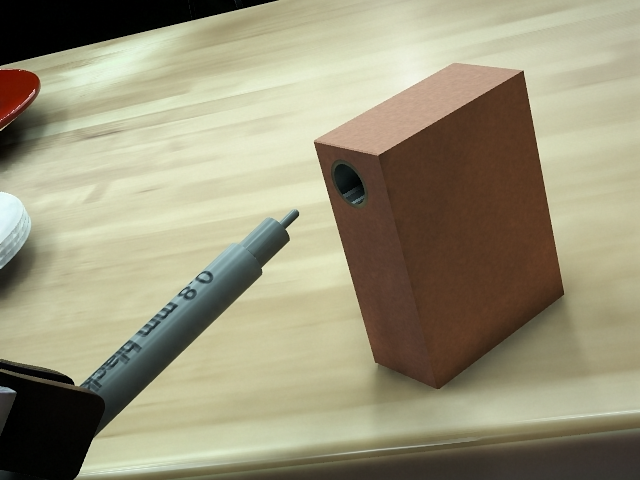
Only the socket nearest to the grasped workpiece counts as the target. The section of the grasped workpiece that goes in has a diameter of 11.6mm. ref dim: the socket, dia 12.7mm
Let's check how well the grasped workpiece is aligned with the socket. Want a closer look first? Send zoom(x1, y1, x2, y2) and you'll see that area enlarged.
zoom(130, 40, 410, 320)
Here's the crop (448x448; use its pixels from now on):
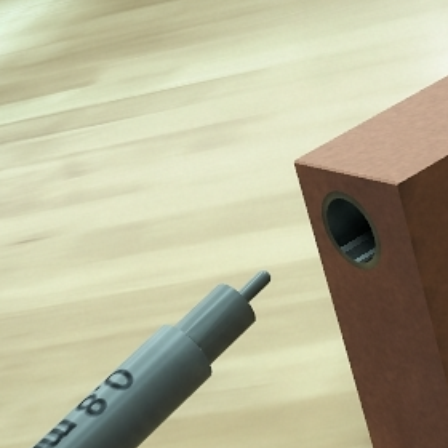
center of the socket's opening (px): (350, 230)
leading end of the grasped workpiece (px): (268, 273)
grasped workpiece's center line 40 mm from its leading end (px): (104, 428)
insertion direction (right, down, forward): [0.74, -0.46, 0.49]
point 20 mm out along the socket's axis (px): (265, 281)
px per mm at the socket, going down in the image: 5.7
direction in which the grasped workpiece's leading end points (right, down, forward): [0.65, -0.64, 0.41]
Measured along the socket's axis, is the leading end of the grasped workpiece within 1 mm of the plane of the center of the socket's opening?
no
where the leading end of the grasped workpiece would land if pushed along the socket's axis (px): (353, 222)
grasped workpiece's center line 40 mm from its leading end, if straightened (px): (79, 384)
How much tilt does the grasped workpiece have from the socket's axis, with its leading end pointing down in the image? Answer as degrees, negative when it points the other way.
-12
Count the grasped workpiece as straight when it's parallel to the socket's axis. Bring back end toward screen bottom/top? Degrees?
Toward screen top, 12°
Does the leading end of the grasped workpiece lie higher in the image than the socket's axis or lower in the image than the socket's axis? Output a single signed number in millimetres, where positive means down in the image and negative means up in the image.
-0.9
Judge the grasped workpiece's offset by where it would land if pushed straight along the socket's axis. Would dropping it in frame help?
Yes
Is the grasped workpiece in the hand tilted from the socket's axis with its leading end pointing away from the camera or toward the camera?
toward
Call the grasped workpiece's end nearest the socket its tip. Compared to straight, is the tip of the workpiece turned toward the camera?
Yes
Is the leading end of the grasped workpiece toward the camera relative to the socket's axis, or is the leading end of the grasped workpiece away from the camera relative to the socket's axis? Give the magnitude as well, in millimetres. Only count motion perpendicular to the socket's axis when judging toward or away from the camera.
toward, 2.2 mm
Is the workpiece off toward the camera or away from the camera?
toward the camera
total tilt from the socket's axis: 12°
